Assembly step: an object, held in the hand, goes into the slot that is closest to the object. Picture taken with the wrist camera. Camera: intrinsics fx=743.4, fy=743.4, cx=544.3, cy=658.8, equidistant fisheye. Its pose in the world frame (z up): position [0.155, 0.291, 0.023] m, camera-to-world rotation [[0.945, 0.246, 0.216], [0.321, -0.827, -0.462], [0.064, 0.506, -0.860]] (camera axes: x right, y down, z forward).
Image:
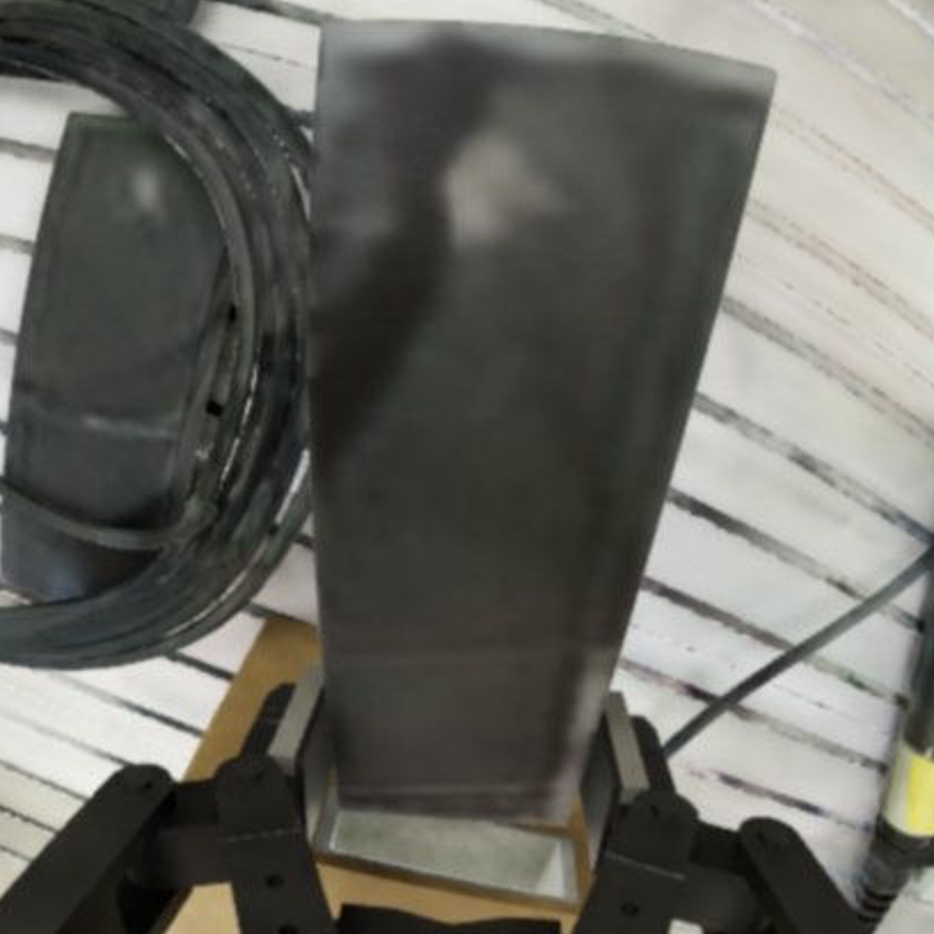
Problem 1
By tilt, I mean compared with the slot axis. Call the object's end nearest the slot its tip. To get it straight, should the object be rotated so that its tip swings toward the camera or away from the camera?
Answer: Toward the camera
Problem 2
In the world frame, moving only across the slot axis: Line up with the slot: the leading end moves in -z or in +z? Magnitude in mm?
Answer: +z, 8.1 mm
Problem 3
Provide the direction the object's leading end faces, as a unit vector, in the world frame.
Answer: [0.22, -0.94, -0.25]
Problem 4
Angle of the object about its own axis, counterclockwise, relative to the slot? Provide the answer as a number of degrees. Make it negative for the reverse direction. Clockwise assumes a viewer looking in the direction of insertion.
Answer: 0.6
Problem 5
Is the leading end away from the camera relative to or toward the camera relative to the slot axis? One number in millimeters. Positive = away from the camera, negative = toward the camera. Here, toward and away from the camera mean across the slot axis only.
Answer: 7.5
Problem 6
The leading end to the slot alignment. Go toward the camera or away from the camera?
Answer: toward
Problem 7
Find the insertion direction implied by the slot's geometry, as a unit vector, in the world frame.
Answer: [0.00, -1.00, 0.00]
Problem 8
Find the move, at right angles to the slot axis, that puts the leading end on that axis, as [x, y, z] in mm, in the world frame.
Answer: [2.2, 0.0, 8.1]
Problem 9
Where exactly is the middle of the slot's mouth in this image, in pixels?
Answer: (451, 845)
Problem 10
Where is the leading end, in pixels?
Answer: (455, 788)
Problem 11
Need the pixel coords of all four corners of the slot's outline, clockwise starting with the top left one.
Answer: (343, 791), (559, 839), (565, 898), (329, 849)
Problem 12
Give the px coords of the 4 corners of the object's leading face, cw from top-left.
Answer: (349, 750), (566, 765), (568, 827), (338, 812)
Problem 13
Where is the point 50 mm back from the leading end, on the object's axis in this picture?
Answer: (461, 638)
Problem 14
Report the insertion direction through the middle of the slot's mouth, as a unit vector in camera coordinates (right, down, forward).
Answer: [-0.32, 0.83, 0.46]
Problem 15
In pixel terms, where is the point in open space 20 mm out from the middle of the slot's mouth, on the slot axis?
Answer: (473, 786)
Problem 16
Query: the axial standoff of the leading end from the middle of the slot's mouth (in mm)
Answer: 11.3 mm
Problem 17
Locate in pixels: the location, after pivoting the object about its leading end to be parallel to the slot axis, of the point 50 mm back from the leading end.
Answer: (517, 611)
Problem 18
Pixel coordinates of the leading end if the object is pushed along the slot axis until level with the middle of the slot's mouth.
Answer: (444, 821)
